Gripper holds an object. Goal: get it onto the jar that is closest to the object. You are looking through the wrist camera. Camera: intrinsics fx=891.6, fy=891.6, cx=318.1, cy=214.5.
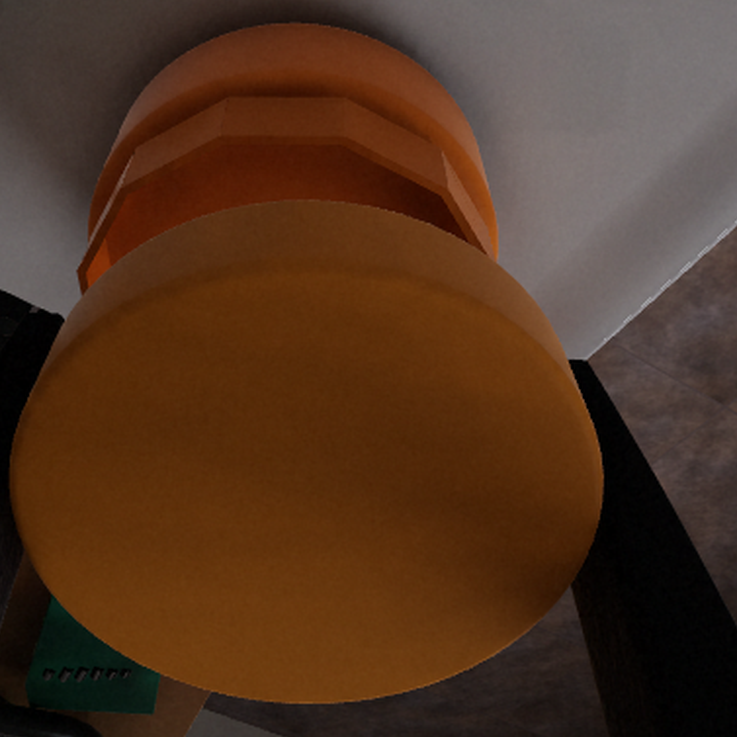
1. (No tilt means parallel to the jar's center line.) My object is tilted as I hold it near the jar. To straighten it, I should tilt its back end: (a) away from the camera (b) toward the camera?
a
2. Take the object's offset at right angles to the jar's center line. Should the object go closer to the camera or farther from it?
Closer
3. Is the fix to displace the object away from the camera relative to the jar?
No
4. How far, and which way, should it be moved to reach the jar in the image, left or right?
4 mm left
